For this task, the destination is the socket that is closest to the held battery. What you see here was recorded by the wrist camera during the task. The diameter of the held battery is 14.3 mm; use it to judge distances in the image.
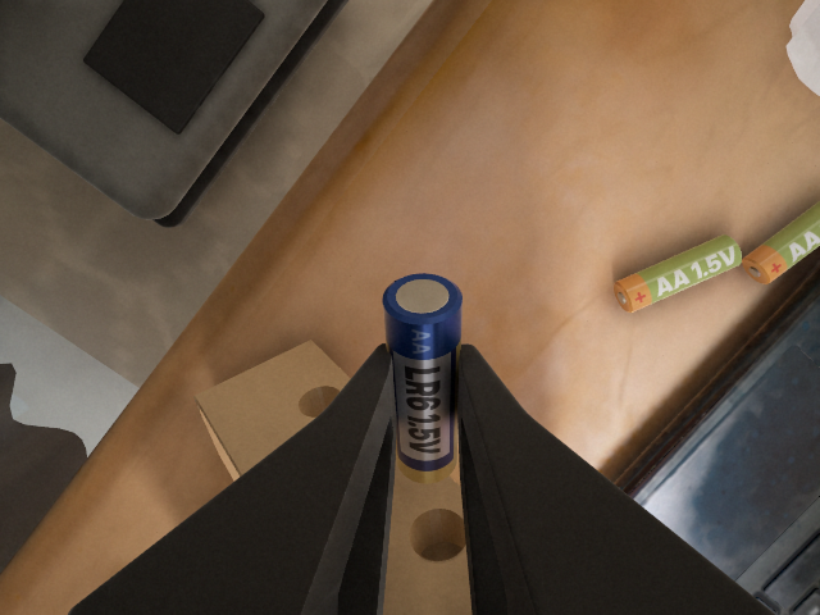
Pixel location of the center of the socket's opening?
[438, 533]
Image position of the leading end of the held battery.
[426, 459]
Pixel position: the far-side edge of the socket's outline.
[434, 508]
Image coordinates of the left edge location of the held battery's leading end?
[396, 462]
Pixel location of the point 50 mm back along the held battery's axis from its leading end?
[422, 296]
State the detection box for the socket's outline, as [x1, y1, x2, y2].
[409, 508, 468, 561]
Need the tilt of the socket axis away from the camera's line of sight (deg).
34°
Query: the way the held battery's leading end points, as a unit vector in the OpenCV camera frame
[0.04, 0.76, 0.65]
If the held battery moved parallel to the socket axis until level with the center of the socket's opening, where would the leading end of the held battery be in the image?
[436, 524]
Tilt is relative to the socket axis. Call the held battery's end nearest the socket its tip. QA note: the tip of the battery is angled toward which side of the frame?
Left
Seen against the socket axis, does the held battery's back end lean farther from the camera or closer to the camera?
closer
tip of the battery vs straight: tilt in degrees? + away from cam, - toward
+7°
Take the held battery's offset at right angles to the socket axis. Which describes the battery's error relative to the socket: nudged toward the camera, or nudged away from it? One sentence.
It's nudged away from the camera.
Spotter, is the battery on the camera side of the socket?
No
